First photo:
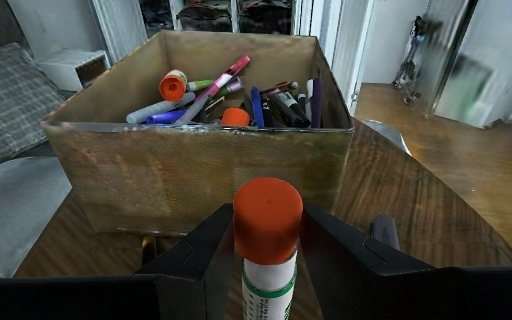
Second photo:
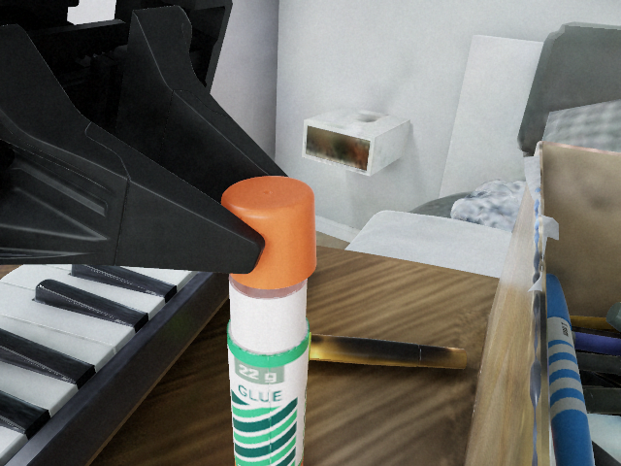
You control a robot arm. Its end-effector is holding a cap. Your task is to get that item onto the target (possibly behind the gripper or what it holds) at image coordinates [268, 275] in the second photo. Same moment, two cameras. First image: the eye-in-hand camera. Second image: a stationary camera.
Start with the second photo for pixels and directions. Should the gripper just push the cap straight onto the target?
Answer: No. Swing the cap's rear end 3° right, pivoting on its lower end. Shift the cap 1.3 mm left and 2.1 mm towards the camera. Then slide it straight on.
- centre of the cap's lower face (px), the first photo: x=265, y=236
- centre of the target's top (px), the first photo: x=271, y=240
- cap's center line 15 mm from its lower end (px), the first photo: x=267, y=214
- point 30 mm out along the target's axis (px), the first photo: x=274, y=189
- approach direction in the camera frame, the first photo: [-0.01, 0.78, 0.62]
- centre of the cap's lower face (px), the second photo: x=272, y=264
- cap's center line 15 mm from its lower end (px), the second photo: x=269, y=219
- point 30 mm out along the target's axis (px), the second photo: x=267, y=181
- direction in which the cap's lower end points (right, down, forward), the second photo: [0.02, 0.88, 0.48]
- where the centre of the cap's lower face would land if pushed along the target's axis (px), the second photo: x=272, y=271
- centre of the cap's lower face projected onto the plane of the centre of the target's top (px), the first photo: x=265, y=240
